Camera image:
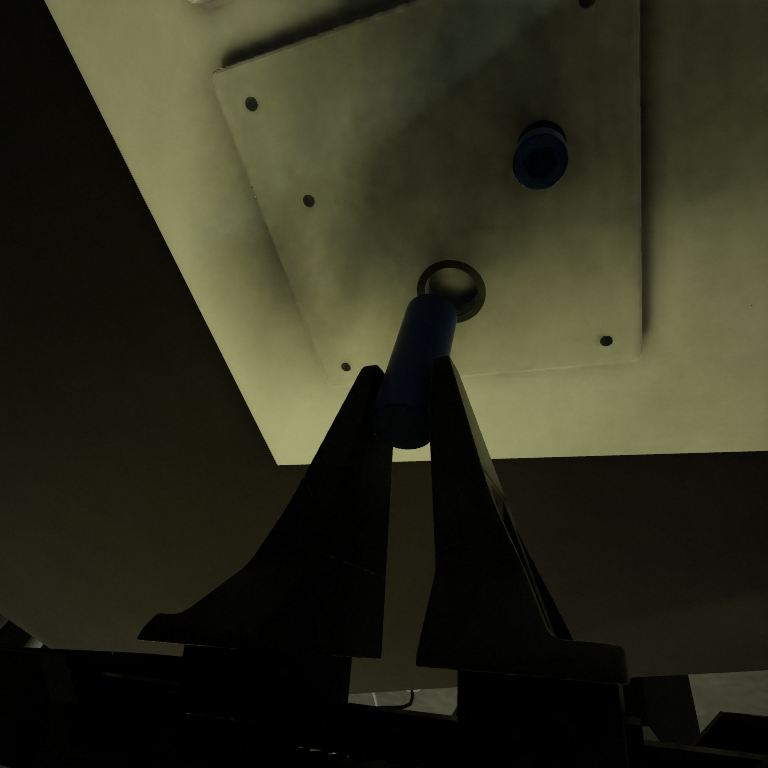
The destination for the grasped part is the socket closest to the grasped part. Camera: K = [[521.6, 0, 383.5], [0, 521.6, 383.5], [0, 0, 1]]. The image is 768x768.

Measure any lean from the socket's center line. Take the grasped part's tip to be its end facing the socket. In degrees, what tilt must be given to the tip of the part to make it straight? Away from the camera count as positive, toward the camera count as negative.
+6°

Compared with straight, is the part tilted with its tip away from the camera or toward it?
It's tilted with its tip toward the camera.

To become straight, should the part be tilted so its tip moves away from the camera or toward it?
It should be tilted so its tip moves away from the camera.

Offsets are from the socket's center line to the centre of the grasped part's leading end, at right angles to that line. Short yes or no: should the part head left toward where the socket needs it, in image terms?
No

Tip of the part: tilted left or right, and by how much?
Left by 3°

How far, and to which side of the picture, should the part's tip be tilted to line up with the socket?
3° to the right

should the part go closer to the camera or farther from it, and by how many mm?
closer to the camera, 4.0 mm
